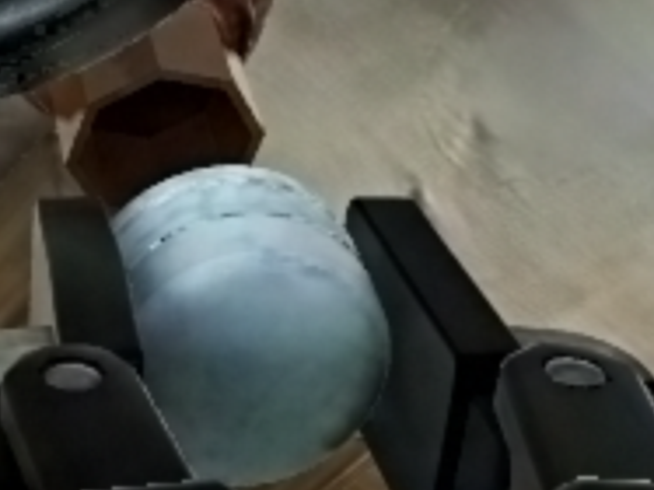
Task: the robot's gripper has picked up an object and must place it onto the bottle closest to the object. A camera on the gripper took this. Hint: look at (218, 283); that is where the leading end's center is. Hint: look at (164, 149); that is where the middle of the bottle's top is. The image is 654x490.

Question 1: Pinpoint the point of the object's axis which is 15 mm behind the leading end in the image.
(245, 356)

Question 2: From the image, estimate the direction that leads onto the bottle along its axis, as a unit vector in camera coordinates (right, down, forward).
[-0.07, -0.68, 0.73]

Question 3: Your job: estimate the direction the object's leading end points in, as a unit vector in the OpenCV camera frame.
[-0.04, -0.48, 0.88]

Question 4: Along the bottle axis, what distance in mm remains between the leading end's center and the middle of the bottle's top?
25 mm

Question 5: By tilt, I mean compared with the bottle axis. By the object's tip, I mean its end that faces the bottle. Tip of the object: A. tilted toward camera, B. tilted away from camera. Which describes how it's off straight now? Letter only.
B

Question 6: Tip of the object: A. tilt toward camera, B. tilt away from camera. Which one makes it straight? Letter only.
A
